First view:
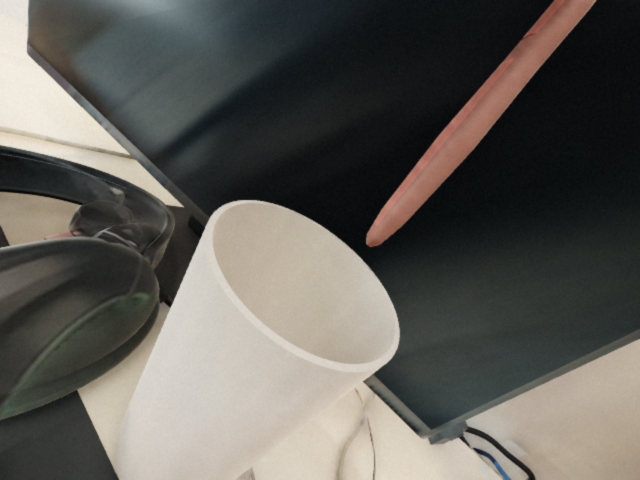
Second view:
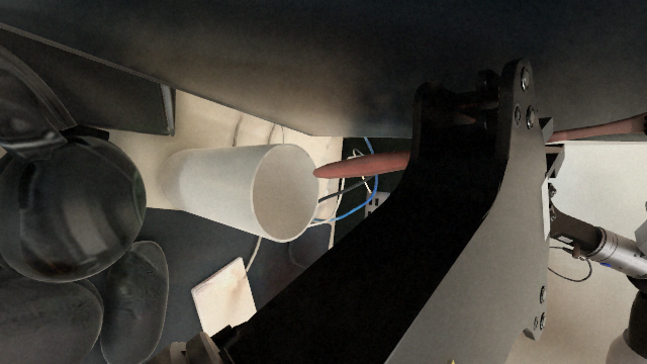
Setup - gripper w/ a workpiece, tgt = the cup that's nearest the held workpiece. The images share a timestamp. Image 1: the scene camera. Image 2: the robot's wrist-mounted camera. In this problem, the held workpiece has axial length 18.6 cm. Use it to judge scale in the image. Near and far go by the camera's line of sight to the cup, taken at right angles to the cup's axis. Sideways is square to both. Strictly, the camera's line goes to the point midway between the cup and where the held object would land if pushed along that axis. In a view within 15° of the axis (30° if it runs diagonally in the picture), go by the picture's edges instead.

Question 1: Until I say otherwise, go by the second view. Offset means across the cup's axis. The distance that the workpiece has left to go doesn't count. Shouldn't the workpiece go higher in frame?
No
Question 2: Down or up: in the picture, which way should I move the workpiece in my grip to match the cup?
down
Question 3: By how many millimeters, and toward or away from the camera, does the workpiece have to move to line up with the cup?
10.1 mm toward the camera.
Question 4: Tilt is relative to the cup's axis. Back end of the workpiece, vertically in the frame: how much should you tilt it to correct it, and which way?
9°, down
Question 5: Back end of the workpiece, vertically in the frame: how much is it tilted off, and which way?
9°, up
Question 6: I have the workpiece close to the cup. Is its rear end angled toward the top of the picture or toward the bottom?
Top
